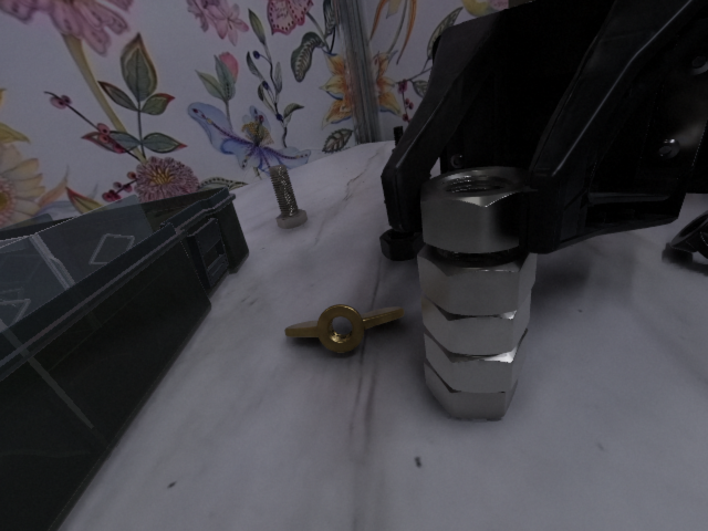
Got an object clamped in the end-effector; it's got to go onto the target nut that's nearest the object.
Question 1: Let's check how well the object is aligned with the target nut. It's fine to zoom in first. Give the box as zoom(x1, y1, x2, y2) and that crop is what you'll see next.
zoom(370, 110, 590, 330)
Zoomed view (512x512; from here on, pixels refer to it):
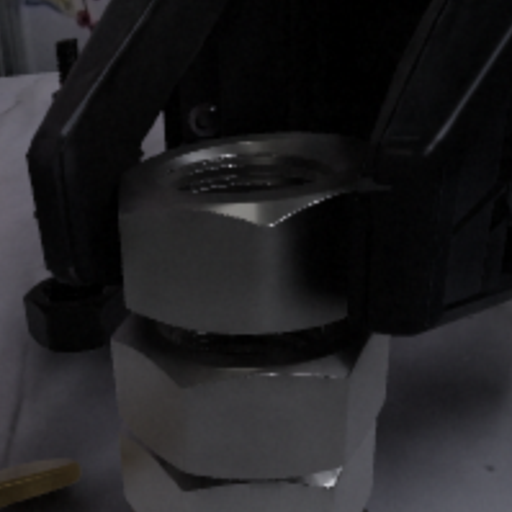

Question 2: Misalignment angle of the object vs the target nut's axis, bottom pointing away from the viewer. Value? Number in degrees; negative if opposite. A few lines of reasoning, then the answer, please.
If it were straight, the object would be seen about 67° from end-on
It's seen about 66° from end-on
Its upper end leans 67 - 66 = 1° toward the viewer, so its bottom points away from the viewer
Answer: 1

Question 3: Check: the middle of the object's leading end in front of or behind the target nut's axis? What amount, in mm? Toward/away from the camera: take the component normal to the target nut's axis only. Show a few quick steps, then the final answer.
Bottom at (247,283), target nut at (244,315)
Gap along the axis ≈ 2.7 mm
Pushed straight on, it lands at (247,308)
Its miss has a component of 6.8 px away from the viewer
Scale that way ≈ 4.27 px/mm
Offset = 6.8 / 4.27 = 1.6 mm
Answer: behind, 1.6 mm
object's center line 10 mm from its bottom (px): (248,185)
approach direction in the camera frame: [0.19, 0.87, 0.45]
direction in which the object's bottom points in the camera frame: [0.17, 0.87, 0.46]
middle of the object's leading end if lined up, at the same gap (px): (244,290)
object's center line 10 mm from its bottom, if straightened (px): (246,185)
